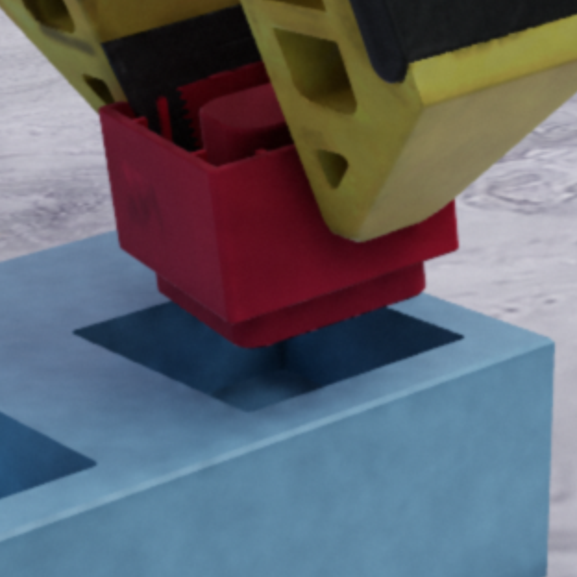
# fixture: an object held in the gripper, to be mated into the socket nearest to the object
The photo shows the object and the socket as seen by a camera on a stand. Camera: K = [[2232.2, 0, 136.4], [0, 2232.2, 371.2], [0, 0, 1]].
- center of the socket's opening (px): (265, 334)
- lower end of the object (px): (289, 289)
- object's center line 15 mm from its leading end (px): (276, 177)
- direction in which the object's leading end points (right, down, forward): [0.14, 0.89, 0.42]
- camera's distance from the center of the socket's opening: 28.0 cm
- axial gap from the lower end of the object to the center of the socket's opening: 5 mm
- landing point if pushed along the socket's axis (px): (290, 327)
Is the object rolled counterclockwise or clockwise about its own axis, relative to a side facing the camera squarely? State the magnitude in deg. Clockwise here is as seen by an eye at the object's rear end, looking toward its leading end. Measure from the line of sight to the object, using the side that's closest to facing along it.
26 degrees counterclockwise
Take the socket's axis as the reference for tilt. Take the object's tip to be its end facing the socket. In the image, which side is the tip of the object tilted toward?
Right
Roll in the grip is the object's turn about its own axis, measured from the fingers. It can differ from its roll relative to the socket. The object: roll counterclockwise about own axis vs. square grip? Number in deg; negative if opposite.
-11
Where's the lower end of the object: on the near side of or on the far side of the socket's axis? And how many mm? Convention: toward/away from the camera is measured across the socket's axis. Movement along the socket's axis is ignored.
2 mm to the far side
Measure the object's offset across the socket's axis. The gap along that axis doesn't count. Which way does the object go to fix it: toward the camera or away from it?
Toward the camera, 2 mm.
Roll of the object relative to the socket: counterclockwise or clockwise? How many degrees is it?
12 degrees clockwise
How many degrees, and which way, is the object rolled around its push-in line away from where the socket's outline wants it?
12° clockwise.
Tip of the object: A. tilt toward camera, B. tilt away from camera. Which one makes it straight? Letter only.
A
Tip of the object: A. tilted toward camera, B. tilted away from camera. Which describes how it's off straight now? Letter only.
B
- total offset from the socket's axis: 4 mm
